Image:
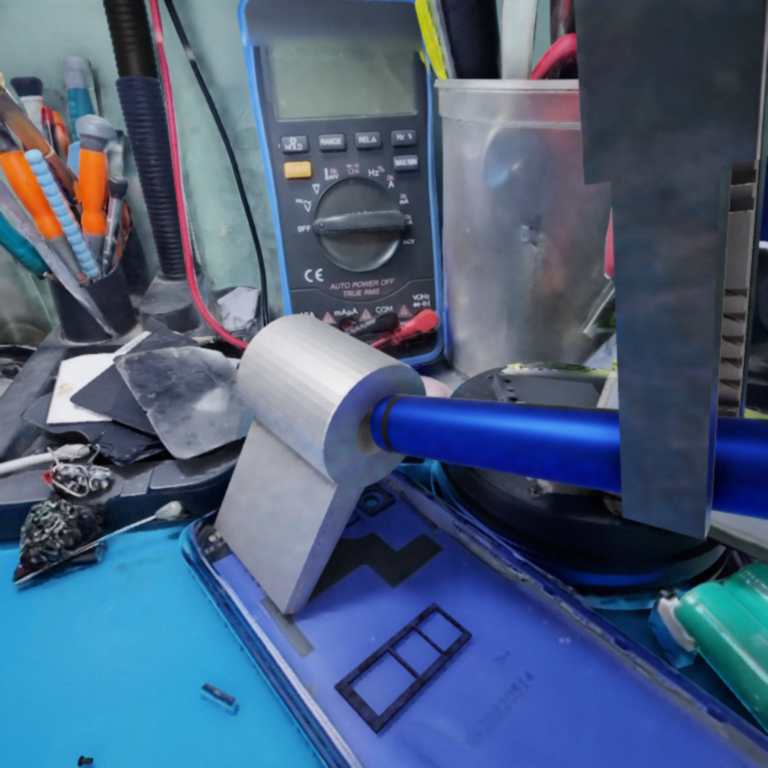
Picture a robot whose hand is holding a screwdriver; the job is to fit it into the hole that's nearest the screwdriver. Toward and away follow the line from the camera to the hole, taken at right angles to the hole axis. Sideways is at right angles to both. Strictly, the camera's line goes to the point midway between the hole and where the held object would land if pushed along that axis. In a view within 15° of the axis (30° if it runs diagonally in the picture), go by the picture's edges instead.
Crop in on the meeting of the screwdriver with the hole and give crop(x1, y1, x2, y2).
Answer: crop(290, 330, 550, 590)
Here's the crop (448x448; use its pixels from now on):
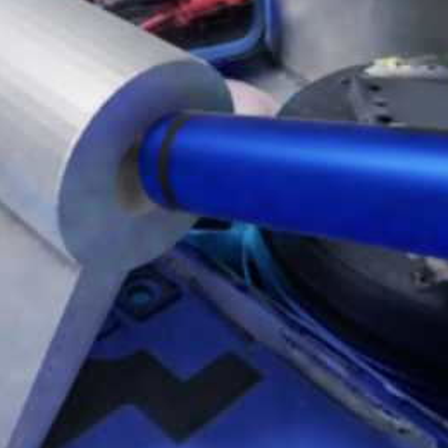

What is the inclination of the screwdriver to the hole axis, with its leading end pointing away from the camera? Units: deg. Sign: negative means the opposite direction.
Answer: 9

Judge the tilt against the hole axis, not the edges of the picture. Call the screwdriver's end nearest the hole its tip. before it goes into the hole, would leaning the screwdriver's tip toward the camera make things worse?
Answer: no

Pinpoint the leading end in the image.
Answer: (167, 159)

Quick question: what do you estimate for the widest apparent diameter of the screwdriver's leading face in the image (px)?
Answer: 98

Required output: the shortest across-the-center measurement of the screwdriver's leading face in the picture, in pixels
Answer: 67

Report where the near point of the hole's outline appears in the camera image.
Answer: (125, 151)

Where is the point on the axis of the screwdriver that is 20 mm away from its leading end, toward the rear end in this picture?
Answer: (263, 171)

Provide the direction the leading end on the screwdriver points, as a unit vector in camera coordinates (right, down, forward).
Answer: [-0.71, -0.04, 0.70]

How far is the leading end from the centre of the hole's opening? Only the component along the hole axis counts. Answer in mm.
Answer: 2.2 mm

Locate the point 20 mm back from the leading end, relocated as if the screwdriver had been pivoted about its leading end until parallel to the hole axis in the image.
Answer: (256, 216)

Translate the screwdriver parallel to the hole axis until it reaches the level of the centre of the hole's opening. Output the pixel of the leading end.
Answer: (158, 153)
